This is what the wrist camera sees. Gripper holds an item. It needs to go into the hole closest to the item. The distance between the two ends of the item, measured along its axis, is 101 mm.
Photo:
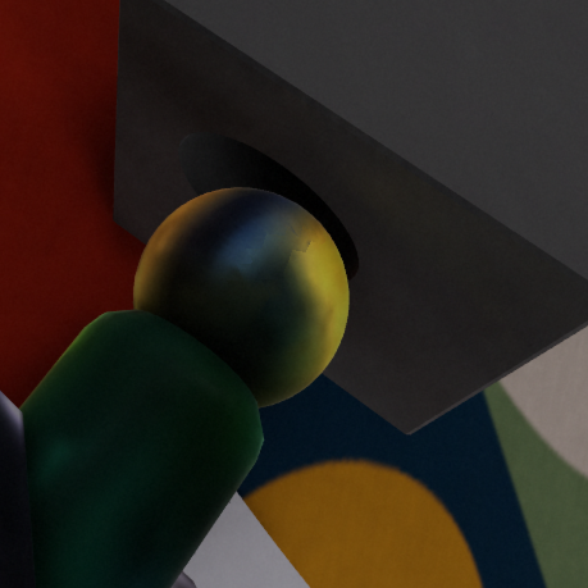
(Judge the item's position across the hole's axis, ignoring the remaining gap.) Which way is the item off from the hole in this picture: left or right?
right
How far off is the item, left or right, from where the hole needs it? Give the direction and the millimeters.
4.1 mm right
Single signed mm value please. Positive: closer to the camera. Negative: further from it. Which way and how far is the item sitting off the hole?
18.5
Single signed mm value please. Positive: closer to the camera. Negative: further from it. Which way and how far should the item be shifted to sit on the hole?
-18.5
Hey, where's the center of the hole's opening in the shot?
(265, 210)
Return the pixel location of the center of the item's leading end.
(300, 215)
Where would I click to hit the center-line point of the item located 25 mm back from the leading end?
(181, 377)
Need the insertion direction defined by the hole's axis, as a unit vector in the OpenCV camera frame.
[0.59, -0.70, 0.41]
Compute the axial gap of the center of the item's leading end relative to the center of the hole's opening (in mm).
5.5
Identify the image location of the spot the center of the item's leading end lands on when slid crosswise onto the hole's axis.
(243, 238)
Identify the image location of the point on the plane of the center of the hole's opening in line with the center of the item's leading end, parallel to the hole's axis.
(323, 183)
